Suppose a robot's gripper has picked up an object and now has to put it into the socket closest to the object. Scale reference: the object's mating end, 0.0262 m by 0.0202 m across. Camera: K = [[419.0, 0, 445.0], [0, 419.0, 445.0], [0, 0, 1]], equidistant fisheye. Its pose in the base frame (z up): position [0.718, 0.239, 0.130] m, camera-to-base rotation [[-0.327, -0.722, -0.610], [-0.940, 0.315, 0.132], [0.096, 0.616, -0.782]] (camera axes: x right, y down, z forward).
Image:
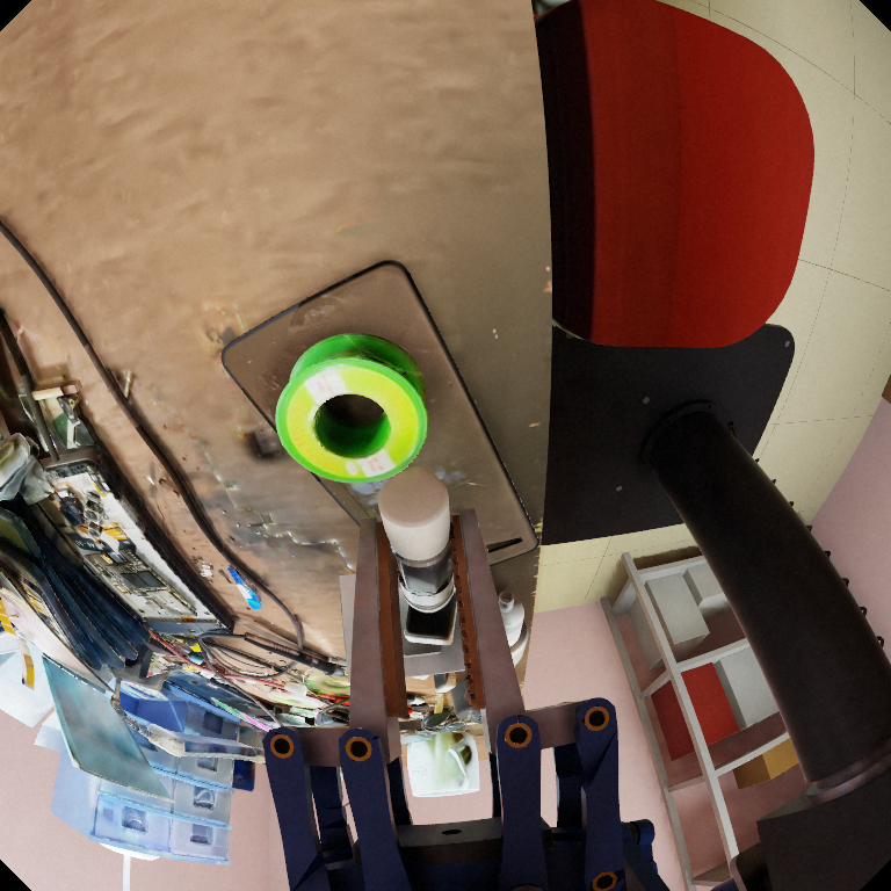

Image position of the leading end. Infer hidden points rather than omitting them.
[433, 615]
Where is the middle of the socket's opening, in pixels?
[411, 621]
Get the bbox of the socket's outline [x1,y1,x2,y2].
[382, 583, 441, 657]
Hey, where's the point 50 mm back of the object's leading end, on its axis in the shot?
[422, 555]
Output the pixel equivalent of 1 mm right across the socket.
2.4
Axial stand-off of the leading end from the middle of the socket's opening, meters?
Can't tell exactly when looking along the axis: about 0.0030 to 0.0220 m. A look from the side would help.
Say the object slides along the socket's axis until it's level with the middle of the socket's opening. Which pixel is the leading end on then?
[434, 616]
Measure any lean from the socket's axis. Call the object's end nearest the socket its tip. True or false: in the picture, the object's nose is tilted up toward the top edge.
False
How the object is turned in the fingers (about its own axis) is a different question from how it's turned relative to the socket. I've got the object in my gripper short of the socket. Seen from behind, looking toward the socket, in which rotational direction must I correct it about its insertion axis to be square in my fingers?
Counter-clockwise
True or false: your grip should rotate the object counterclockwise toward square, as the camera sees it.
True
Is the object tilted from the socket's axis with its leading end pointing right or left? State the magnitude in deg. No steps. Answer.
right, 1°
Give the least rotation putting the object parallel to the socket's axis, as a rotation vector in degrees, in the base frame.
[-5, -17, 1]
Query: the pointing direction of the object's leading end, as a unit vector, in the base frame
[-0.95, 0.27, -0.13]
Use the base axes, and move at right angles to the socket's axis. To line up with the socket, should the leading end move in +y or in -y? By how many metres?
+y, 0.0094 m
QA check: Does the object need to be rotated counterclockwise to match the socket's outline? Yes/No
Yes
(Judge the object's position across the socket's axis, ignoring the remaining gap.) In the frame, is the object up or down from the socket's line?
It's up from the line in the frame.
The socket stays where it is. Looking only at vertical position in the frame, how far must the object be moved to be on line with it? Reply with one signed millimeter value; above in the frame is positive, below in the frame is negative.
-2.4 mm
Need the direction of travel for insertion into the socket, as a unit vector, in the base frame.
[-0.88, 0.23, -0.42]
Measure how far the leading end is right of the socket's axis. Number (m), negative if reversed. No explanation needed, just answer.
0.0093
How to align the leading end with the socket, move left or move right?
left
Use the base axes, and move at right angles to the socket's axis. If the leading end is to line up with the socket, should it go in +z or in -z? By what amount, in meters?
+z, 0.0011 m
